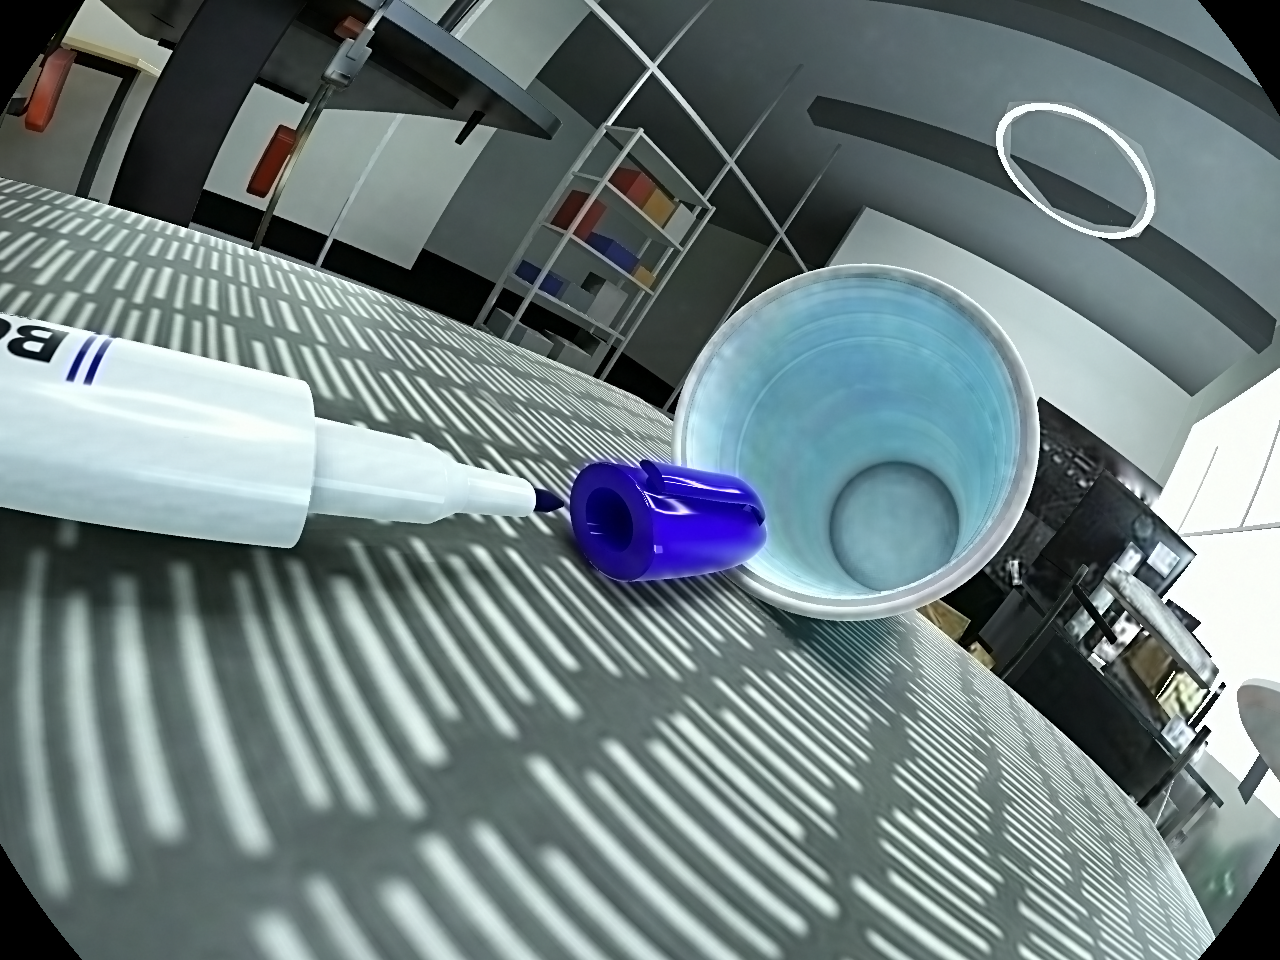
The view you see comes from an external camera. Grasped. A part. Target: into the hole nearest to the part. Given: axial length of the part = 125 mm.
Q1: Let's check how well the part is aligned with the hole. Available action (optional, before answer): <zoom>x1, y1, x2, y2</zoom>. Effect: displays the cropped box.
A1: <zoom>350, 340, 700, 690</zoom>
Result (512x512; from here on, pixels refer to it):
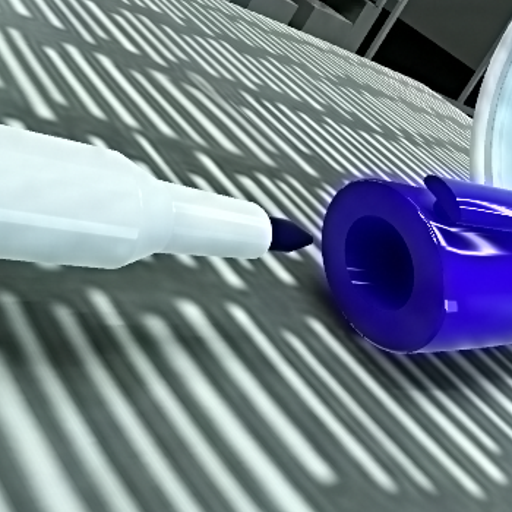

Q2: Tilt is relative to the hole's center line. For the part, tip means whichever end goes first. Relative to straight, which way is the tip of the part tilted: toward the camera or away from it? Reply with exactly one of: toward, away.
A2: away

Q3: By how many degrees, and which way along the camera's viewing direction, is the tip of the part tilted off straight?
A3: 2° away from the camera

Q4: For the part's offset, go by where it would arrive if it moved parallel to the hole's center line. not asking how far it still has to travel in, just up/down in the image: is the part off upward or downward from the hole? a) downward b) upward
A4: b

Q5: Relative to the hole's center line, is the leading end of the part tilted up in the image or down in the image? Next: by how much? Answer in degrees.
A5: down, 1°

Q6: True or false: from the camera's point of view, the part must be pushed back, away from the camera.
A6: True

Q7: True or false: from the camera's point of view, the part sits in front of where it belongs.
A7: True
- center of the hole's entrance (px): (379, 263)
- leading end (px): (312, 239)
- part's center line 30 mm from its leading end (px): (21, 194)
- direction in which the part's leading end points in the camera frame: [0.59, 0.14, 0.79]
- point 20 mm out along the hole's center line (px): (236, 250)
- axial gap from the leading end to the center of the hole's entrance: 13 mm
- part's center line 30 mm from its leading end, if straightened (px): (15, 204)
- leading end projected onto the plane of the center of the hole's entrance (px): (400, 248)
